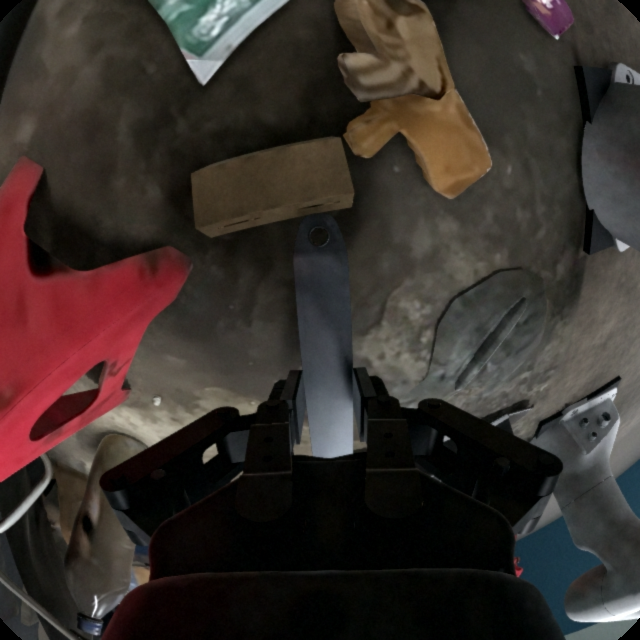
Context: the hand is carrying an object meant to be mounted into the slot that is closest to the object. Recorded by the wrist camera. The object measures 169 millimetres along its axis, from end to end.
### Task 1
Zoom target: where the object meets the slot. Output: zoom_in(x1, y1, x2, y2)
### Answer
zoom_in(250, 170, 440, 360)
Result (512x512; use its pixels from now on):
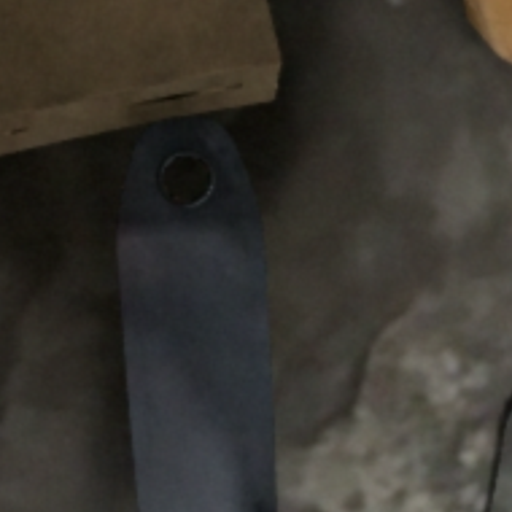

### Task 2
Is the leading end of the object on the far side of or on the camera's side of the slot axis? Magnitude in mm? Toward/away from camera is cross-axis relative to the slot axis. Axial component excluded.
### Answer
2.0 mm to the far side

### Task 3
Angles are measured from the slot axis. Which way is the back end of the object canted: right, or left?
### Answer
It's canted left.

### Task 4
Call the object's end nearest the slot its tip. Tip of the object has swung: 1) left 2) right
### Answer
2

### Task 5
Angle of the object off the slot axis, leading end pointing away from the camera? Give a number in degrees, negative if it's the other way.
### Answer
-10
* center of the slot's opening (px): (177,96)
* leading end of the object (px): (181,116)
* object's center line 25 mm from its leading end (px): (191,257)
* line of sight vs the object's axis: 81°
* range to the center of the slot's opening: 14.4 cm
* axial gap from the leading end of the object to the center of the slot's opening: 3.1 mm
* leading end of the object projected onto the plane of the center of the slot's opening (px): (178,100)
